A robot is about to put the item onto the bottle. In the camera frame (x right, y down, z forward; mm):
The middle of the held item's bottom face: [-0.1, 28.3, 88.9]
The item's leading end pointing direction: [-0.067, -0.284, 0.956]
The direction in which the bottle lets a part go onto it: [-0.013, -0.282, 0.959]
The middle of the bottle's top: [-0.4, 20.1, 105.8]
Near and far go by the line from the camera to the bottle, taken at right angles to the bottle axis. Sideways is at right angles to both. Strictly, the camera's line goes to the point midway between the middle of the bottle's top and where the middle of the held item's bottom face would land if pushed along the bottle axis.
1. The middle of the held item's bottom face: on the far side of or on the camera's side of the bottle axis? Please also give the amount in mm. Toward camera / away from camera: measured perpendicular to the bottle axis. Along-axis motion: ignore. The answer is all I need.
Far side, 3 mm
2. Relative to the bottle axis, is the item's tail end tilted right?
Yes
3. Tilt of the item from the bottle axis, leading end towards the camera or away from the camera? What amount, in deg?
0°
